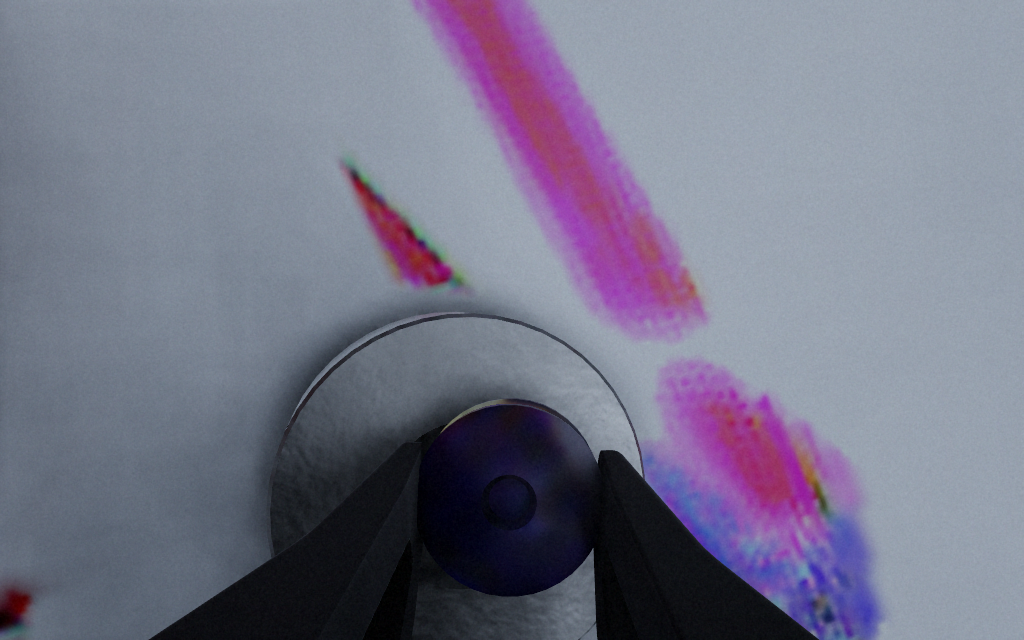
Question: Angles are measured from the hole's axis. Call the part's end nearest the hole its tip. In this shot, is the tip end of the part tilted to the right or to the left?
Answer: It's tilted to the right.
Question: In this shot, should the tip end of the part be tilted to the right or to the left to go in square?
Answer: It should be tilted to the left.
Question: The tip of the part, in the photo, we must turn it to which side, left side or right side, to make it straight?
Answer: left
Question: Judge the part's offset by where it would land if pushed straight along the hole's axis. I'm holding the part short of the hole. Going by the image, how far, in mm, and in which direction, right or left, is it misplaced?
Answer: 6 mm, right
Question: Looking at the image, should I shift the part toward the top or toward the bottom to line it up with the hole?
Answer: Shift it toward the bottom of the image.
